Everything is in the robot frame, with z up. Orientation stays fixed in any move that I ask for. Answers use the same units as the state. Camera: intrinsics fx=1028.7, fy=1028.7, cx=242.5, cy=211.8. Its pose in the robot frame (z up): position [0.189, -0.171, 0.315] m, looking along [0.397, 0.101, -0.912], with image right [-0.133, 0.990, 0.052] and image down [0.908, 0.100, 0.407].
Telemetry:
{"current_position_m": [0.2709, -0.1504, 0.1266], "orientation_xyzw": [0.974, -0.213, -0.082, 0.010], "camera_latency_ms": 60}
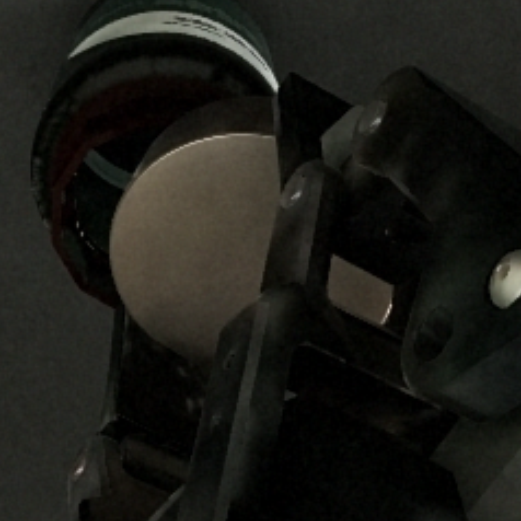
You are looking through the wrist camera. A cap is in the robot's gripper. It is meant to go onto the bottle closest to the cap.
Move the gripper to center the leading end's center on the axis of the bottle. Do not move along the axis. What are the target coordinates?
[0.2792, -0.1701, 0.1266]
